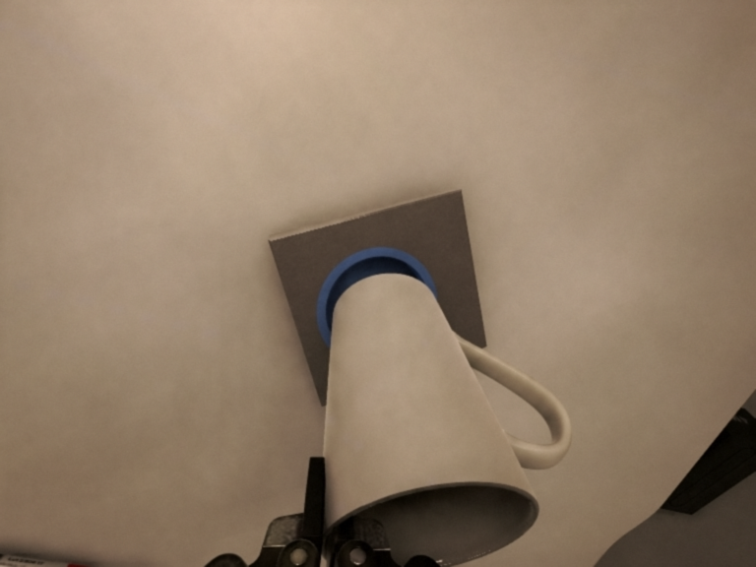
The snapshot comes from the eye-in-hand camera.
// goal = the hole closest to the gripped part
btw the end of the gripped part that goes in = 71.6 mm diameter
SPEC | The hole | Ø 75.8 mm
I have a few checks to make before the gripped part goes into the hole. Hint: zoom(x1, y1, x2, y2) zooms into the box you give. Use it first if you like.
zoom(210, 157, 620, 567)
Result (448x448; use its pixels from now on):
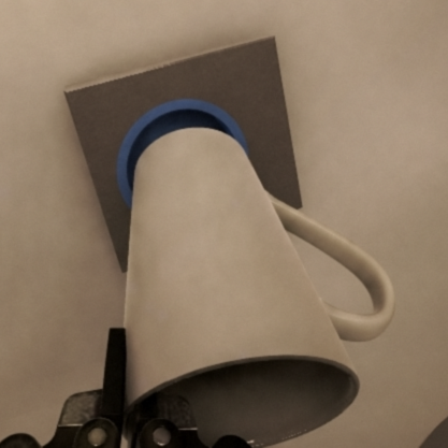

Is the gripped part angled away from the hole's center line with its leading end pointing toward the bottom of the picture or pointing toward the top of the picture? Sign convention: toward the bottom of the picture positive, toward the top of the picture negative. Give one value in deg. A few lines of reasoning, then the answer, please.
Leading end at (191, 173)
50 mm back along its center line: (204, 238)
If it were straight, that would be at (220, 203)
The difference has a component of 37.4 px toward the bottom of the picture
At about 1.86 px/mm, that's 37.4 / 1.86 = 20.1 mm
Its rear end leans asin(20.1 / 50) = 24° that way, so its leading end points toward the top of the picture
Final answer: -24

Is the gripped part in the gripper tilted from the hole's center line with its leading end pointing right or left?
Right
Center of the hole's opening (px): (185, 167)
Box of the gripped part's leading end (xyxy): [134, 126, 247, 213]
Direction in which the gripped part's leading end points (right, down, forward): [-0.12, -0.59, 0.80]
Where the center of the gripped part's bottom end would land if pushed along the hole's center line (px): (185, 167)
